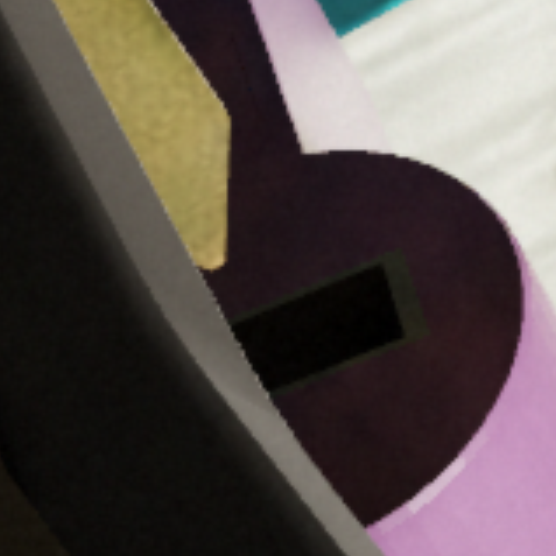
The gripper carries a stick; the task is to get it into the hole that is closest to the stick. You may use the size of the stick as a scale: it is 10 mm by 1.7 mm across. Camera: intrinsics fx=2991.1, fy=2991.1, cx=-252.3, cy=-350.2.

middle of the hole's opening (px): (275, 347)
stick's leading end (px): (212, 255)
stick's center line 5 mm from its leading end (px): (173, 203)
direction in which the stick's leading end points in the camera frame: [0.49, 0.66, 0.57]
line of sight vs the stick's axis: 41°
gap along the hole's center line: 10 mm
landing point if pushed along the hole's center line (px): (287, 373)
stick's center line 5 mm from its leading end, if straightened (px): (172, 193)

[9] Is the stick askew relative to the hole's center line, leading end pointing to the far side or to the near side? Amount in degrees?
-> far side, 7°

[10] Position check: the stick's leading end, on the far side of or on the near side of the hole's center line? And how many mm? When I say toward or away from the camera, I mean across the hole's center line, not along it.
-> near side, 2 mm

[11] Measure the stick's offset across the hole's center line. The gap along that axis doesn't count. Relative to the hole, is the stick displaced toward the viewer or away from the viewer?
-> Toward the viewer

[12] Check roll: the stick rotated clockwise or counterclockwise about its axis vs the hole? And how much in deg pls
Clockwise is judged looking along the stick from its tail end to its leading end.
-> counterclockwise, 11°
